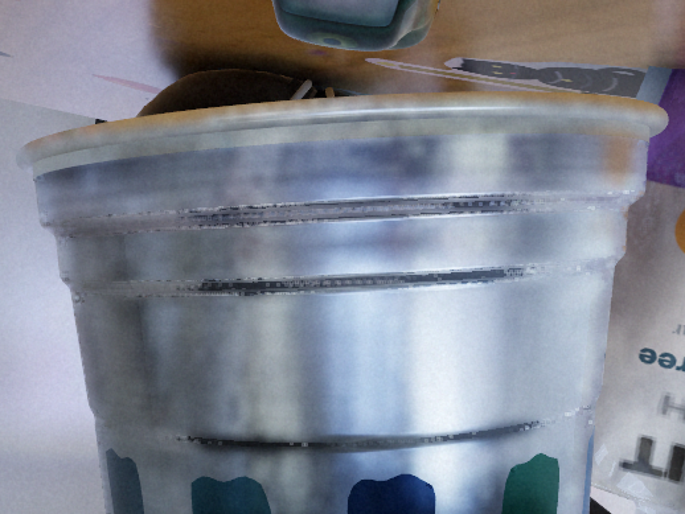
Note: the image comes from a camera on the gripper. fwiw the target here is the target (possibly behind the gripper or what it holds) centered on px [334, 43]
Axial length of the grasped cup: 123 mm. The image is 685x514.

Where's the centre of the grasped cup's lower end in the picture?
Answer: (328, 140)
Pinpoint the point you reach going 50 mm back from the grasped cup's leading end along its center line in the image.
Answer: (337, 451)
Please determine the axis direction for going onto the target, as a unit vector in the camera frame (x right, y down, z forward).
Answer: [0.18, -0.97, -0.18]
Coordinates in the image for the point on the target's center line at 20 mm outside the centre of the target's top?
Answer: (308, 175)
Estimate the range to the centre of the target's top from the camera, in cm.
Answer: 14.8 cm
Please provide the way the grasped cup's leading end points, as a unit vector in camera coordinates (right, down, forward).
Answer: [-0.05, -0.99, -0.15]
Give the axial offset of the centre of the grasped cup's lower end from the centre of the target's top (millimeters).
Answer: 14 mm
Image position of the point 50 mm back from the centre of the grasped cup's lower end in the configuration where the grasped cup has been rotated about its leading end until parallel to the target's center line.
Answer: (268, 444)
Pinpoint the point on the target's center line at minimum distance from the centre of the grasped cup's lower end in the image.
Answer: (315, 137)
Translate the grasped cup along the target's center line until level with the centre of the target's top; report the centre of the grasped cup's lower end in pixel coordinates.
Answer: (347, 48)
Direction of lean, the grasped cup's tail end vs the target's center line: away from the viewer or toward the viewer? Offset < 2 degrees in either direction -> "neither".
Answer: neither
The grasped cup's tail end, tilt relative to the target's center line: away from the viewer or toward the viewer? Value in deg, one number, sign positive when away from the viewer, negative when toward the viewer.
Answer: 0
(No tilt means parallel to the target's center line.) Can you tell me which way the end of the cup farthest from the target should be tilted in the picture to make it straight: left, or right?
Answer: Left
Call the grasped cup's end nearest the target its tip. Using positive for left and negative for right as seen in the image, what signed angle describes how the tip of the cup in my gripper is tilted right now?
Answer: 13°
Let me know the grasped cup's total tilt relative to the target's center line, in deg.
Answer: 13 degrees
